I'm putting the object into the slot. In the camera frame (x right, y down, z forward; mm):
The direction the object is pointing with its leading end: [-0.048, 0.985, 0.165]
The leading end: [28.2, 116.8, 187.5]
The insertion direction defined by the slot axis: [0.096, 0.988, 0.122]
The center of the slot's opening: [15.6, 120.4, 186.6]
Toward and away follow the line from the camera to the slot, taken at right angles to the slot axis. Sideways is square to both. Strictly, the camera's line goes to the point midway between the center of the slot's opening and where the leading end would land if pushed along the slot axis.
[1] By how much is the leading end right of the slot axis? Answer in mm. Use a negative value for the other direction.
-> +12.7

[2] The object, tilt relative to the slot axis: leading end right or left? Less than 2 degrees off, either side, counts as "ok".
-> left

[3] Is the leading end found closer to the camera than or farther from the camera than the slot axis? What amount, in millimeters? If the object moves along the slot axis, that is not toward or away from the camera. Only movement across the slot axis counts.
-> farther, 2.0 mm

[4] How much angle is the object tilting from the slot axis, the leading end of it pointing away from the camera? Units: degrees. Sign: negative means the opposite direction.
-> +2.1
